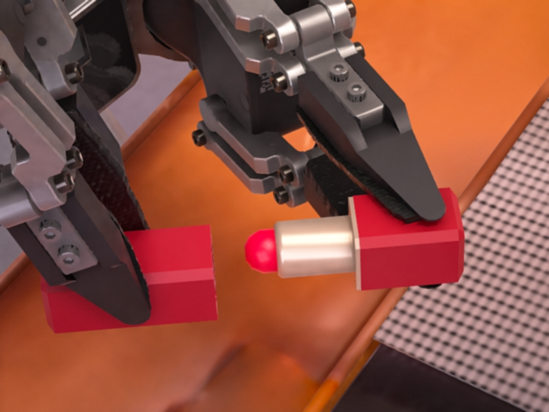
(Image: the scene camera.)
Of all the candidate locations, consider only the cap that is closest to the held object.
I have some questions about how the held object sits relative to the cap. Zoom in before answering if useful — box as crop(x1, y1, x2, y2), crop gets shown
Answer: crop(140, 50, 410, 320)
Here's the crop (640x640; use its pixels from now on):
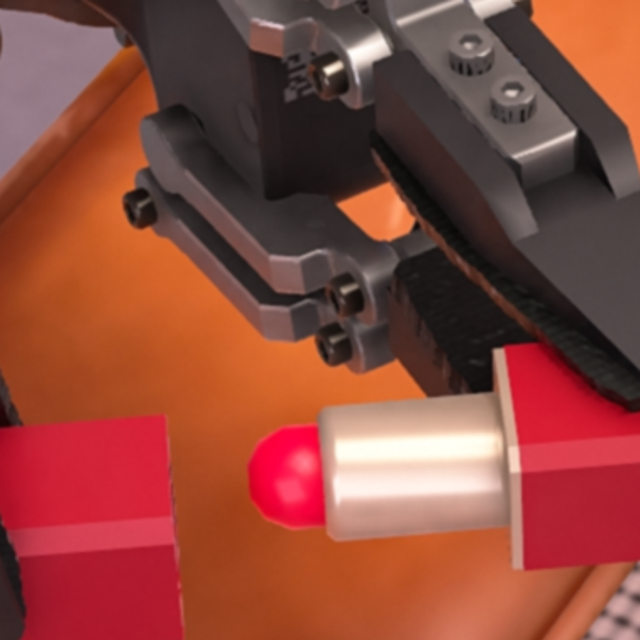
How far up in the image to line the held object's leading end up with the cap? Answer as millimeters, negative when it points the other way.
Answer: -4.5
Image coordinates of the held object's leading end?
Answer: (248, 481)
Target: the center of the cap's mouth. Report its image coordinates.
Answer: (174, 527)
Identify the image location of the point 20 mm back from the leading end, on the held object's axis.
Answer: (420, 466)
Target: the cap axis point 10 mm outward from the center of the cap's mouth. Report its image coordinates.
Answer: (261, 519)
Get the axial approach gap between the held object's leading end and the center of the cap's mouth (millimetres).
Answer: 8.9
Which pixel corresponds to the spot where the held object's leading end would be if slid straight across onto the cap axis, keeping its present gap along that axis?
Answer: (251, 520)
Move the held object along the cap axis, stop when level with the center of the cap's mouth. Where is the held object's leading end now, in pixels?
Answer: (171, 487)
